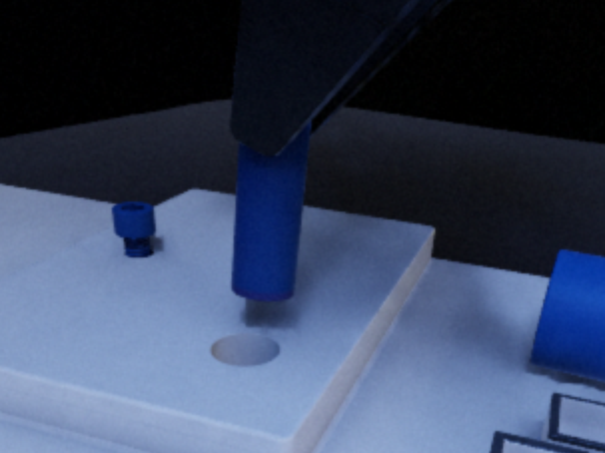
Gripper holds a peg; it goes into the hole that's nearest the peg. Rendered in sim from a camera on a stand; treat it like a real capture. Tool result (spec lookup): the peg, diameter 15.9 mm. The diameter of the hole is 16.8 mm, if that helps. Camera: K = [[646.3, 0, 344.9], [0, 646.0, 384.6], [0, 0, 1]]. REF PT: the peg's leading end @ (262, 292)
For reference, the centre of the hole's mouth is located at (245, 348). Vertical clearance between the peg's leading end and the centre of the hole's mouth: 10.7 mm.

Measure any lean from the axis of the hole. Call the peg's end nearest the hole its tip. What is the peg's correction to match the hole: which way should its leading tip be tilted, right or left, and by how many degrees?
Right, 5 degrees
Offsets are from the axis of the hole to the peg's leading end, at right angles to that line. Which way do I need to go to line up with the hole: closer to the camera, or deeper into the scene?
Closer to the camera.
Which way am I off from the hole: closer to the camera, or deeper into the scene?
Deeper into the scene.
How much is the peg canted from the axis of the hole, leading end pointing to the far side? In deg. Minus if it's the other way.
-7
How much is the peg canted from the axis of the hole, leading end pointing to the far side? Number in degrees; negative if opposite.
-7
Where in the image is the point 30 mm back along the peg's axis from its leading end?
(272, 168)
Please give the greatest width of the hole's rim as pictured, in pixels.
69 px
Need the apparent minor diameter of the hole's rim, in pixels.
33 px
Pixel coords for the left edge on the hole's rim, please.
(210, 348)
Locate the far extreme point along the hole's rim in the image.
(245, 332)
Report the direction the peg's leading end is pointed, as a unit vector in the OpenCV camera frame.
[-0.13, 0.90, 0.41]
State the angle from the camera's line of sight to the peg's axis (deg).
73 degrees
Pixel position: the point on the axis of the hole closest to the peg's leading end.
(244, 309)
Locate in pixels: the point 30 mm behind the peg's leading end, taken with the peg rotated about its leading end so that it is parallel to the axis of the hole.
(262, 170)
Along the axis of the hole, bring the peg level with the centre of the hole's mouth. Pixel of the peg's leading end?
(263, 330)
